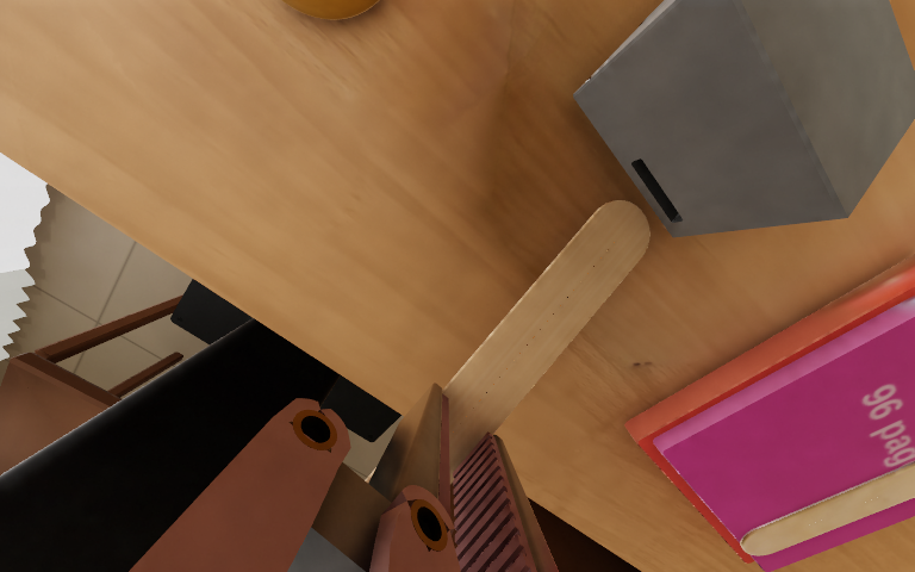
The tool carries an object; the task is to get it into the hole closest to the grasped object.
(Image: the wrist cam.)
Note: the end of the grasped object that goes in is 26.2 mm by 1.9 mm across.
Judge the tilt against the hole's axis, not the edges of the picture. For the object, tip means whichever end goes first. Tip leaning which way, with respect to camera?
Toward the camera.

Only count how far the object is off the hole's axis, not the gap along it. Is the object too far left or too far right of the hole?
left

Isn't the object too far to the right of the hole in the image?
No

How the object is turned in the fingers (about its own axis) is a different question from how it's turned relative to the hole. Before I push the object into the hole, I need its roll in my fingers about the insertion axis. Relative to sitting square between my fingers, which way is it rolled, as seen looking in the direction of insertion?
Clockwise

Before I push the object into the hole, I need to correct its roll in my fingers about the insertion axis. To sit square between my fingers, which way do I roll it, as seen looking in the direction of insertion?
Counterclockwise

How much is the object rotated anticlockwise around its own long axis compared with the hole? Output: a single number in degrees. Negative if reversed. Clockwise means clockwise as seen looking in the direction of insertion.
+3

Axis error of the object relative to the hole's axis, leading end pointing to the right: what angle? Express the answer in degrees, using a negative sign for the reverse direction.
+1

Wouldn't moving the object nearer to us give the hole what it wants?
Yes

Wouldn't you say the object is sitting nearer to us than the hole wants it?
No
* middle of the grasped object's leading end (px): (639,210)
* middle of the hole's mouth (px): (657,192)
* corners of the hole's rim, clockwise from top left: (630,162), (641,158), (684,221), (672,223)
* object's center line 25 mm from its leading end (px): (597,259)
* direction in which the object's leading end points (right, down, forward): [0.66, -0.75, 0.04]
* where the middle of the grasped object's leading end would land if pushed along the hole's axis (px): (645,204)
